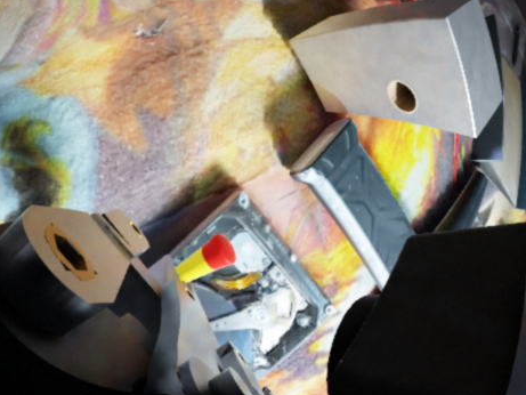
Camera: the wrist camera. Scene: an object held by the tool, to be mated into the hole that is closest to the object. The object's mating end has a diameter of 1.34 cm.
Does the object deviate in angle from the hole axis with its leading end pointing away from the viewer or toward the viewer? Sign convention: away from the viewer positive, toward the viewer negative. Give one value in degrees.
-27
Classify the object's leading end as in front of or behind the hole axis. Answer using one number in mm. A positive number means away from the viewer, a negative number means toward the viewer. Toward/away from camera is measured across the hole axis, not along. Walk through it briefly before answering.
Leading end at x=228, y=246, hole at x=402, y=97
Gap along the axis ≈ 116.3 mm
Pushed straight in, it lands at x=402, y=97
Its miss has a component of 0.2 px away from the viewer
Scale that way ≈ 1.3 px/mm
Offset = 0.2 / 1.3 = 0.2 mm
Final answer: 0.2
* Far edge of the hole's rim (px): x=394, y=104
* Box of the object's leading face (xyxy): [217, 232, 238, 261]
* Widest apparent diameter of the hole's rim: 34 px
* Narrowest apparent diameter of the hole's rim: 21 px
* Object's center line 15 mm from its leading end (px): x=198, y=264
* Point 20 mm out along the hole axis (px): x=381, y=115
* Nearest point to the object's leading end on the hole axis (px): x=227, y=245
